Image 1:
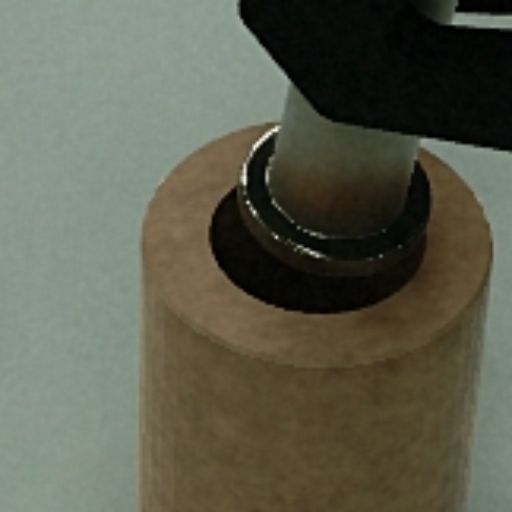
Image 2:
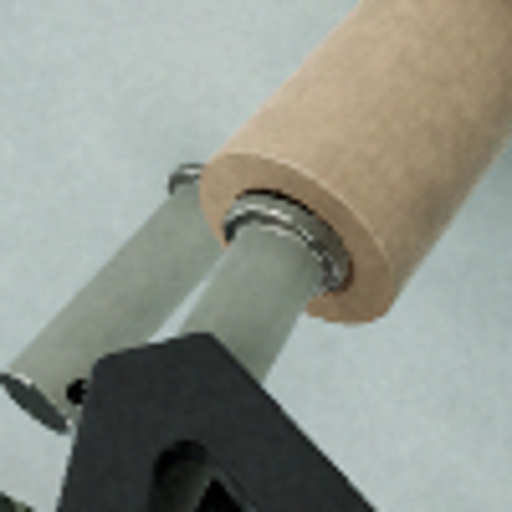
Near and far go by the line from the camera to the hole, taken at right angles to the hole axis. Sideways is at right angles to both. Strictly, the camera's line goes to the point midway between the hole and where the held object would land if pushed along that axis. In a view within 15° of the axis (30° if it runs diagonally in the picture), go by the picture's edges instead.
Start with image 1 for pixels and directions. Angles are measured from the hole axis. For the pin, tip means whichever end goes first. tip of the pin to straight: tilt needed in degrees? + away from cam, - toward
-5°

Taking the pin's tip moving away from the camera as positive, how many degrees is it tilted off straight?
5°

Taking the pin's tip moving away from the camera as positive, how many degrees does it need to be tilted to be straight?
-5°

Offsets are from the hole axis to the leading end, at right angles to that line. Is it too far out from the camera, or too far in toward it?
Too far out from the camera, 2.8 mm.

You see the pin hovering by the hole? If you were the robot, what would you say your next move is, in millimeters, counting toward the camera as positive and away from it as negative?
+2.8 mm

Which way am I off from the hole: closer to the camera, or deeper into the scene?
Deeper into the scene.

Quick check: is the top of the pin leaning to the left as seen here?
No.

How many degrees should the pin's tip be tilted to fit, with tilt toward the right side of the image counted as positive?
7°

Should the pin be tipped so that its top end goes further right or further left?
left

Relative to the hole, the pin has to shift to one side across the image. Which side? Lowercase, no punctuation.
left

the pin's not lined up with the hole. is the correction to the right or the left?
to the left

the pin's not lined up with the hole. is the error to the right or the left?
to the right
